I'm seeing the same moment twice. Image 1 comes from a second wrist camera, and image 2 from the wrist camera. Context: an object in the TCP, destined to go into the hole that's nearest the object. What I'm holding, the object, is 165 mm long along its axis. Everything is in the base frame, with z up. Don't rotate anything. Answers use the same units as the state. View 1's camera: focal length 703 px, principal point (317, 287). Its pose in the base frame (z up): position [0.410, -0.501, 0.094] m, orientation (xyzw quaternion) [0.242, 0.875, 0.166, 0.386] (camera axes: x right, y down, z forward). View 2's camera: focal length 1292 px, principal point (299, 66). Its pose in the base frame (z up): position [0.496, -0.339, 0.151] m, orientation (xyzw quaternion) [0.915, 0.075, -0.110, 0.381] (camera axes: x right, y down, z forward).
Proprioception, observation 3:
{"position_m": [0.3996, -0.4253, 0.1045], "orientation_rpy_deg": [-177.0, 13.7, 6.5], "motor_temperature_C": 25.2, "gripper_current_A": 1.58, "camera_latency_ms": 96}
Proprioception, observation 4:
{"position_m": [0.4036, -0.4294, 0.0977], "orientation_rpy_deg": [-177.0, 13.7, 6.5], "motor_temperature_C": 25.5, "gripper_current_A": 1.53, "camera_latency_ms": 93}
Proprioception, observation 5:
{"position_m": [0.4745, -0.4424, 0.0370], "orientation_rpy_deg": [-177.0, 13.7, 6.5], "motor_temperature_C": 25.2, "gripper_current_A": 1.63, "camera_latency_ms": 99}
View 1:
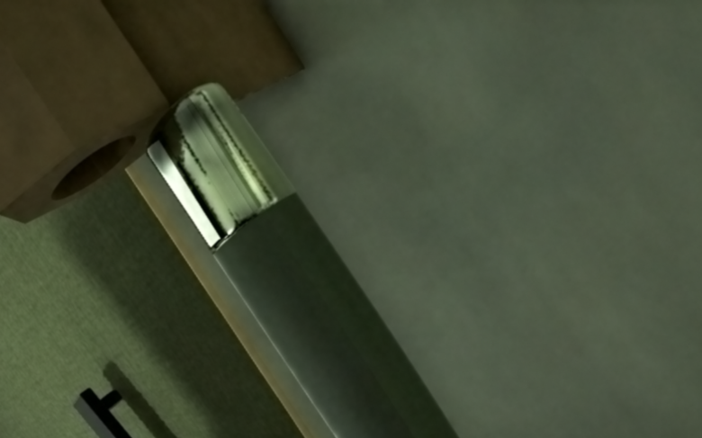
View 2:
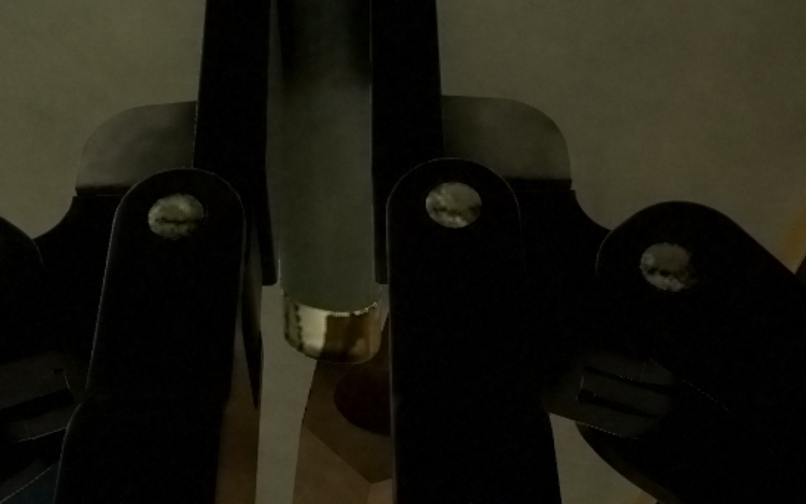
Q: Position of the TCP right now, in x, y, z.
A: [0.4745, -0.4424, 0.0370]
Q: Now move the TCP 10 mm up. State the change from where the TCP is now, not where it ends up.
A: [0.0000, 0.0000, 0.0100]
